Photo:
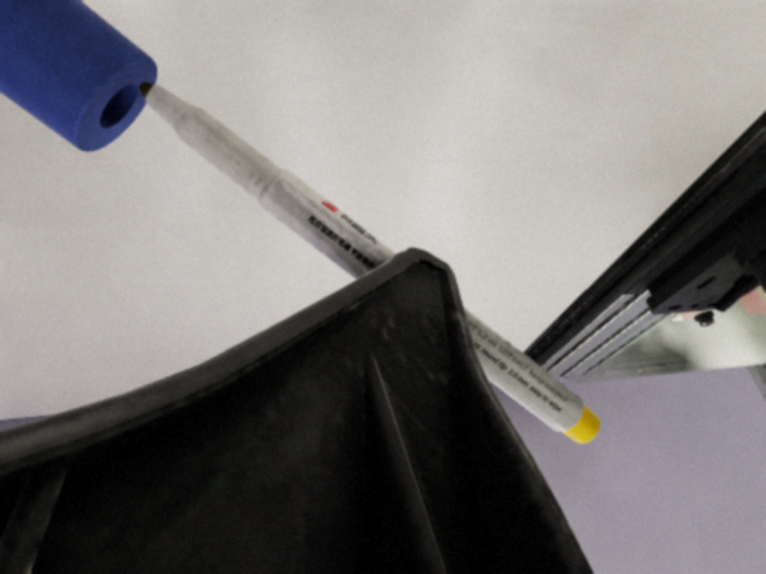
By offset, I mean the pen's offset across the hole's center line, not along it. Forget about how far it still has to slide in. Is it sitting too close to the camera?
Yes
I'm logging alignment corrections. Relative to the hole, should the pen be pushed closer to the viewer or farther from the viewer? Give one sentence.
It should be pushed farther from the viewer.
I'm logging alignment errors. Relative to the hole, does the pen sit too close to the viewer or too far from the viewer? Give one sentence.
It sits too close to the viewer.
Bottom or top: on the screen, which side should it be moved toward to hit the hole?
bottom
